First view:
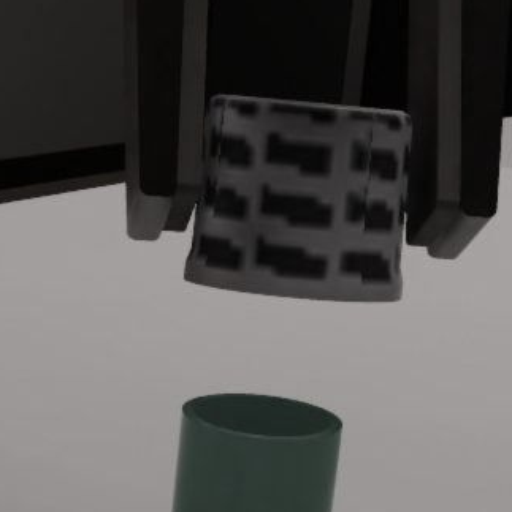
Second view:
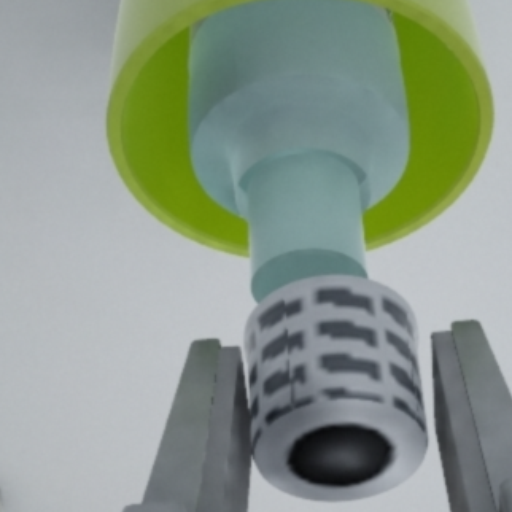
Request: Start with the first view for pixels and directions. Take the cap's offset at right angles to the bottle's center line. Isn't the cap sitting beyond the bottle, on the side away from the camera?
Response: Yes
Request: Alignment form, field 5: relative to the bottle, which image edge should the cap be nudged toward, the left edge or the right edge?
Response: Left edge
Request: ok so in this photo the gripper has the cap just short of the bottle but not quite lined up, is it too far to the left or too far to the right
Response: too far to the right
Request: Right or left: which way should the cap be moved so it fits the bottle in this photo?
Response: left
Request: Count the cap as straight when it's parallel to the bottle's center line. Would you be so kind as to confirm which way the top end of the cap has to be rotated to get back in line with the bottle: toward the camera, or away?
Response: Toward
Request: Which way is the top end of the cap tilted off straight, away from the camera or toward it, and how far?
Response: Away from the camera, 7 degrees
